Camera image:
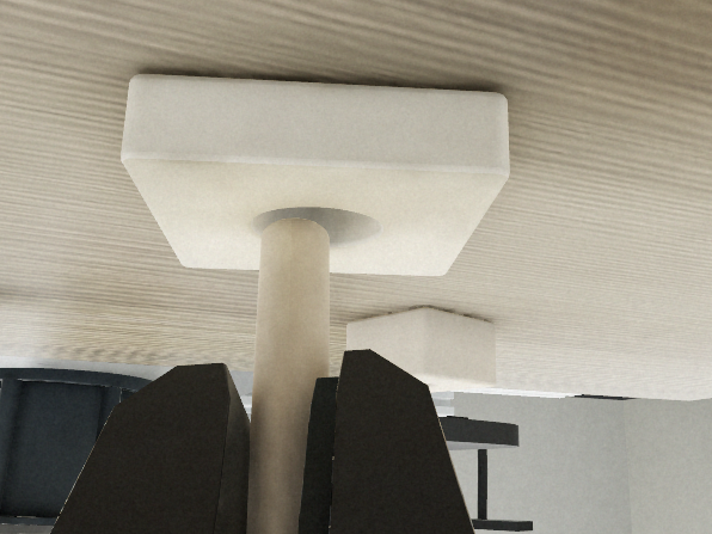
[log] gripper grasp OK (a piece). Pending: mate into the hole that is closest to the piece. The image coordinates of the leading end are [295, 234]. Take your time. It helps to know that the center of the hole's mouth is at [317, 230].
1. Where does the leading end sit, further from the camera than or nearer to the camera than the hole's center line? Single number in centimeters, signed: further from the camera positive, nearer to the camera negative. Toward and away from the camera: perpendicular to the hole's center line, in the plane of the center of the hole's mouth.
-0.3
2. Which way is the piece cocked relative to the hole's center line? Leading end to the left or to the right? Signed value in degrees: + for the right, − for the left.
-1
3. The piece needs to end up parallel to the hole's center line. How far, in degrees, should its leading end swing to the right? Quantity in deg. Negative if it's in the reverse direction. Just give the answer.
1
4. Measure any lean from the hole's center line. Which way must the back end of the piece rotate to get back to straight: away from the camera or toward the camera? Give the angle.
Away from the camera, 17°
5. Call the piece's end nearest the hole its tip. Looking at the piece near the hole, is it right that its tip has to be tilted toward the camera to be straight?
Yes
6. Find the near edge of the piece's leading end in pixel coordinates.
[295, 215]
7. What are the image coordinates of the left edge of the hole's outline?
[251, 227]
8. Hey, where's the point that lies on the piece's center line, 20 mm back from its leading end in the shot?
[291, 374]
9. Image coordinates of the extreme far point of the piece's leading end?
[295, 253]
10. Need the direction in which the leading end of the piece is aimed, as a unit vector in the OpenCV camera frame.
[-0.05, -0.84, 0.54]
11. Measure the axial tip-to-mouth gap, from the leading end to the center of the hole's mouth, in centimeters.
0.2
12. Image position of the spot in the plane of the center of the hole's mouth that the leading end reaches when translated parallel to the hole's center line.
[296, 223]
